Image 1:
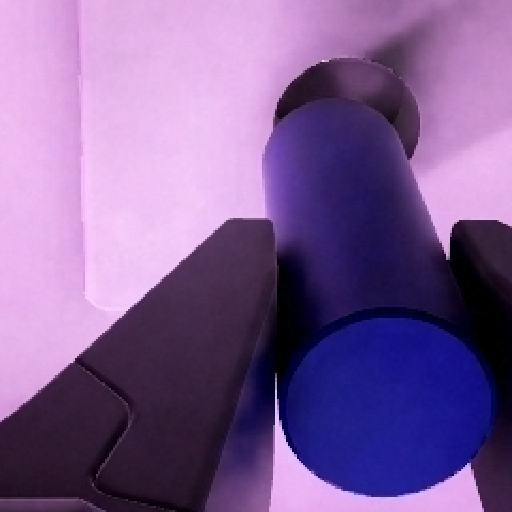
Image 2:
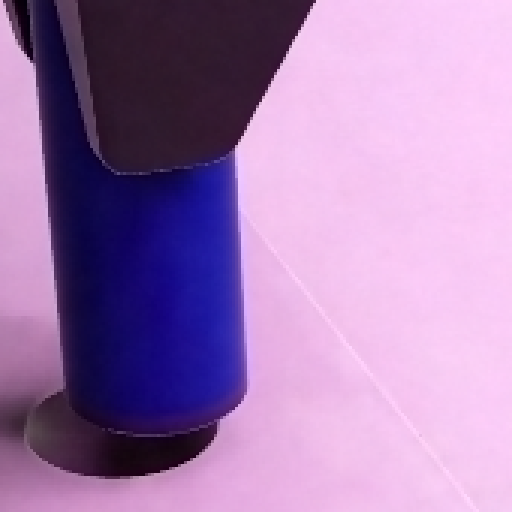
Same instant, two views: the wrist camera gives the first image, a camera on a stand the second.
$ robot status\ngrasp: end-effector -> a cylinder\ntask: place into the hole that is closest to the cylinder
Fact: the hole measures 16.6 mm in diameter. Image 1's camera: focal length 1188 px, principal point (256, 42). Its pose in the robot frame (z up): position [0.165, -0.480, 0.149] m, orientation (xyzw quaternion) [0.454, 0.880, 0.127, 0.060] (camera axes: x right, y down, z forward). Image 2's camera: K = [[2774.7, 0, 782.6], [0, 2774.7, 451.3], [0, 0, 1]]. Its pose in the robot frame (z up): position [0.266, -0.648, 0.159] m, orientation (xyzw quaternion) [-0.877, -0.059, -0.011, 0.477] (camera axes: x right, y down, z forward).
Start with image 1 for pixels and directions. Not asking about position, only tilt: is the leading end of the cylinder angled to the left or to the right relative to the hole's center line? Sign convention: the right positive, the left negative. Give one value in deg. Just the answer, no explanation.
0
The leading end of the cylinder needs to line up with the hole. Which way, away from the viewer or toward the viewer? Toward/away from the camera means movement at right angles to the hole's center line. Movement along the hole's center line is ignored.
toward
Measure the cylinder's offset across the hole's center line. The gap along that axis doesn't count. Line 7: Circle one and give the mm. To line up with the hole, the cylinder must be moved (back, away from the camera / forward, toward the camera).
Forward, toward the camera, 2.4 mm
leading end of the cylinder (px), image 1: (333, 163)
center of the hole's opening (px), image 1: (347, 127)
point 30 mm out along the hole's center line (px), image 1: (374, 241)
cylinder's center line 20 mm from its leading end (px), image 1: (348, 240)
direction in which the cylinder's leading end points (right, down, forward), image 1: [-0.01, -0.27, 0.96]
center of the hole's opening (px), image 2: (122, 424)
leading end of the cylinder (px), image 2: (157, 389)
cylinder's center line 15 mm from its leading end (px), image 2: (148, 243)
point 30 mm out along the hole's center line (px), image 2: (103, 125)
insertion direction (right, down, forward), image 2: [-0.08, 0.83, 0.55]
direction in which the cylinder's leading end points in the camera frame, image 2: [-0.07, 0.83, 0.55]
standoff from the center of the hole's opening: 4.0 mm
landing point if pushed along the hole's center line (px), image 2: (159, 427)
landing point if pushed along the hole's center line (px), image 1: (330, 150)
